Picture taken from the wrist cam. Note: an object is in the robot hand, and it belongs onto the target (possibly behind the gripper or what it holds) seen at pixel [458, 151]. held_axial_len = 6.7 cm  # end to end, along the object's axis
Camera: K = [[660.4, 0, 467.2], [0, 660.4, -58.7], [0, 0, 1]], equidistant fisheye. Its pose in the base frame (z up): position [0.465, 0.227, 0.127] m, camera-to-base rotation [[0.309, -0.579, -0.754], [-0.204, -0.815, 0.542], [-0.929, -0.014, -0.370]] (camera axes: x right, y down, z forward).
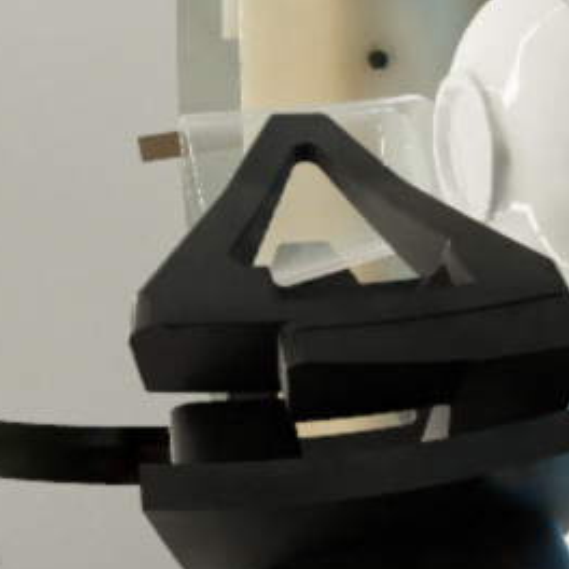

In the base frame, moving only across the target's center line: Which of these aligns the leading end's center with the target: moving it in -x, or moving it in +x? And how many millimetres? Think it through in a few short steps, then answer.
Move down in the image ≈ -2.8 mm, along [-0.27, -0.96, 0.00]
Move away from the camera ≈ -1.7 mm, along [-0.96, 0.27, 0.00]
x: -2.8 × -0.27 + -1.7 × -0.96 = 2.4 mm
Final answer: 2.4 mm +x

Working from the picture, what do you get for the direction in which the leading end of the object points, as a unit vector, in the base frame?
[-0.08, 0.14, -0.99]

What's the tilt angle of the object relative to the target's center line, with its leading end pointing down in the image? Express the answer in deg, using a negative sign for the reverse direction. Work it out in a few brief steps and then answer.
Leading end at (434, 163)
50 mm back along its center line: (259, 199)
If it were straight, that would be at (254, 176)
The difference has a component of 22.3 px down in the image
At about 3.81 px/mm, that's 22.3 / 3.81 = 5.9 mm
Its back end leans asin(5.9 / 50) = 7° that way, so its leading end points up in the image
Final answer: -7

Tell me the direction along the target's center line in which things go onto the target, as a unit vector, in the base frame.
[0.00, 0.00, -1.00]

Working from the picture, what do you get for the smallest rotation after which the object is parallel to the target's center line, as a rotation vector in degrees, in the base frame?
[-8, -4, 0]

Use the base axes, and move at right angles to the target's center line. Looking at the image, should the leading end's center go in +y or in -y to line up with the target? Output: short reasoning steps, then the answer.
Move down in the image ≈ -2.8 mm, along [-0.27, -0.96, 0.00]
Move away from the camera ≈ -1.7 mm, along [-0.96, 0.27, 0.00]
y: -2.8 × -0.96 + -1.7 × 0.27 = 2.2 mm
Final answer: +y

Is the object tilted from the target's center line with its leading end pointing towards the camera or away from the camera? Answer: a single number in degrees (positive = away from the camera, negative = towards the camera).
7

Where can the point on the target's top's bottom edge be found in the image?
(467, 231)

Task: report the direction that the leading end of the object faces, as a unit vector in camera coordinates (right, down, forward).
[0.86, -0.06, 0.50]

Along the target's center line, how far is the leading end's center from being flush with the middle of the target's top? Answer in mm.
6.9 mm

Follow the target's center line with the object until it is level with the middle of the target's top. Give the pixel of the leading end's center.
(457, 161)
